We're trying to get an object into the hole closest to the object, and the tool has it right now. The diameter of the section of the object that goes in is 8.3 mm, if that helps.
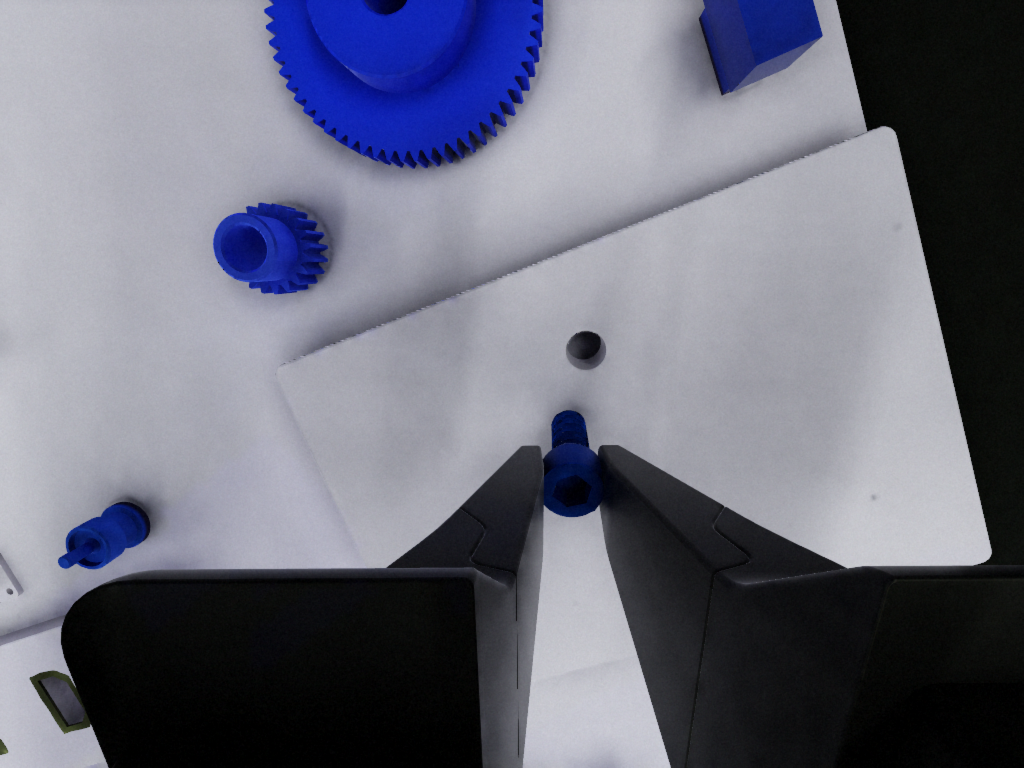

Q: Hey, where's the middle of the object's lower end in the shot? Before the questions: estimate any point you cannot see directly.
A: (568, 424)
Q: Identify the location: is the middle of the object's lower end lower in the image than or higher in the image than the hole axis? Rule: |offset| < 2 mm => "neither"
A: Lower
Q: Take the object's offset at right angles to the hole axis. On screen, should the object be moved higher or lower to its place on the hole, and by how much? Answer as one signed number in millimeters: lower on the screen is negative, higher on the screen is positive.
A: +18.0 mm
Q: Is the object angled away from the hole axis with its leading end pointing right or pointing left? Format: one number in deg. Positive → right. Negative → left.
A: -1
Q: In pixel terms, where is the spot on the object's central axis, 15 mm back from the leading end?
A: (570, 456)
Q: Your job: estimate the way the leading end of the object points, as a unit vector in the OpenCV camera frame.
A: [0.07, -0.39, 0.92]
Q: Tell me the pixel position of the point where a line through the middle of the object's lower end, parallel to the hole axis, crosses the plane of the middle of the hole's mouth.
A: (568, 422)
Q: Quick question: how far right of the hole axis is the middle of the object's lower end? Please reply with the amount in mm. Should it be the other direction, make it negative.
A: -3.7
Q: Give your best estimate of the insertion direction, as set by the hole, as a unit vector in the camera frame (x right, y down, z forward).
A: [0.09, -0.22, 0.97]
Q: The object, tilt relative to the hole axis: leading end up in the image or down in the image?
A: Up
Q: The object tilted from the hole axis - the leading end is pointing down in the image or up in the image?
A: Up
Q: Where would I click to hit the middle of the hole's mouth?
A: (586, 350)
